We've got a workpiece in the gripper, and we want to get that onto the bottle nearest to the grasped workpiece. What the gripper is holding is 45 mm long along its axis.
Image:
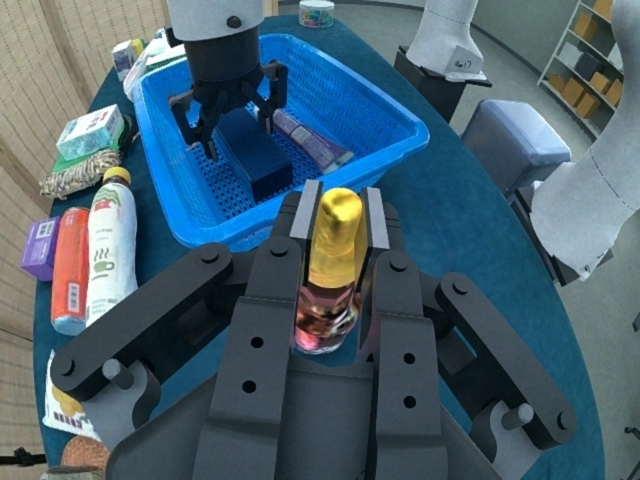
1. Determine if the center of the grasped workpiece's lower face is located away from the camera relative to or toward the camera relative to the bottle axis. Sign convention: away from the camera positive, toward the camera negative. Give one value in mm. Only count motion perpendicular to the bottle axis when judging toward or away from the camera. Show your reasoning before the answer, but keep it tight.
Bottom at (330, 256), bottle at (327, 274)
Gap along the axis ≈ 12.4 mm
Pushed straight on, it lands at (328, 265)
Its miss has a component of 8.3 px away from the camera
Scale that way ≈ 1.69 px/mm
Offset = 8.3 / 1.69 = 4.9 mm
So: +4.9
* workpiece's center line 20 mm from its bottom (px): (334, 236)
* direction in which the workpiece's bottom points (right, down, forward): [-0.06, 0.48, 0.87]
